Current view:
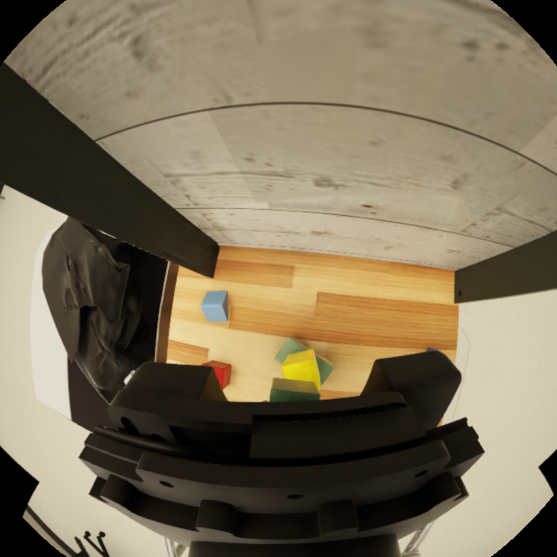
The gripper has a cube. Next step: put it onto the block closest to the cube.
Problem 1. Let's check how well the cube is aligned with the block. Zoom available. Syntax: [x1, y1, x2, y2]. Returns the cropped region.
[240, 310, 360, 430]
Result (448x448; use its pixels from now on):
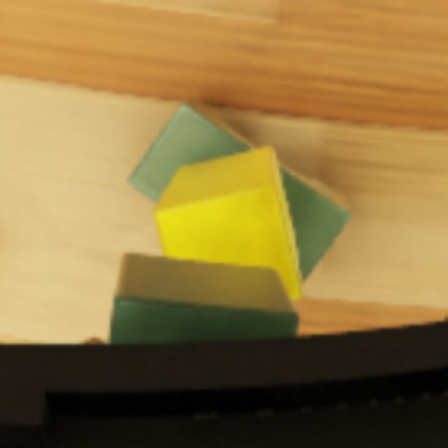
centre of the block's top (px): (227,255)
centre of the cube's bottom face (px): (190,331)
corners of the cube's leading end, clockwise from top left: (122,249), (279,266), (256,405), (103,390)
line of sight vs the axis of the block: 15°
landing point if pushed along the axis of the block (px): (204,279)

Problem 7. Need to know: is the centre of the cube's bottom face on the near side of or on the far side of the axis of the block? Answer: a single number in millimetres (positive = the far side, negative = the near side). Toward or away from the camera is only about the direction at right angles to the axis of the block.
6.6

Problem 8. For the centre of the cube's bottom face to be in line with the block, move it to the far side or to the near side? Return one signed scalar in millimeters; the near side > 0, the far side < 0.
6.6

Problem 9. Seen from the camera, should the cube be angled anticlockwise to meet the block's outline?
Yes

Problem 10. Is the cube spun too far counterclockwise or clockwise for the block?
Clockwise
